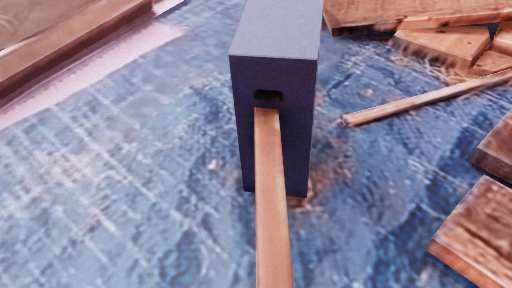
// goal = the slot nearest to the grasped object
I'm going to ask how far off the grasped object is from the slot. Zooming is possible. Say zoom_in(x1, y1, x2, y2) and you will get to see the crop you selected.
zoom_in(200, 80, 320, 200)
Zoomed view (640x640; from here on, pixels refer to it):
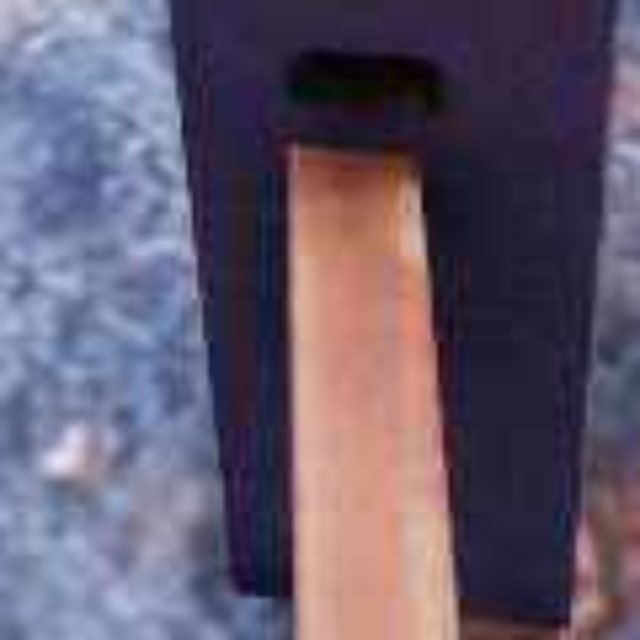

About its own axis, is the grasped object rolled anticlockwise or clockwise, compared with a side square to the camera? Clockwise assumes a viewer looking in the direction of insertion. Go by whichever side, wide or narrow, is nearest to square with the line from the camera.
Clockwise

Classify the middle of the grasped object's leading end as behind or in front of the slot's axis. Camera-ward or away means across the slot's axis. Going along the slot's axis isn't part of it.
Behind

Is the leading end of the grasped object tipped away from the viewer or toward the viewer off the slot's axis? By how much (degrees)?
Toward, 1.1°

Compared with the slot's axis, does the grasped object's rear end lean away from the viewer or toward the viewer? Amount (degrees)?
Away, 1.1°

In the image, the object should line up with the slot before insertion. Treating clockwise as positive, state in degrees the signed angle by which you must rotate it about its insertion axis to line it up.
-11.9°

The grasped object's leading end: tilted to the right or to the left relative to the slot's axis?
Left

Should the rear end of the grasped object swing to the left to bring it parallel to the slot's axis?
Yes
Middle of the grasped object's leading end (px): (352, 154)
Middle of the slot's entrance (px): (363, 81)
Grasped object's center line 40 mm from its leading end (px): (366, 563)
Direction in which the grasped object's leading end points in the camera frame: [-0.01, -0.76, 0.65]
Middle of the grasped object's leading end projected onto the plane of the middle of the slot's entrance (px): (356, 138)
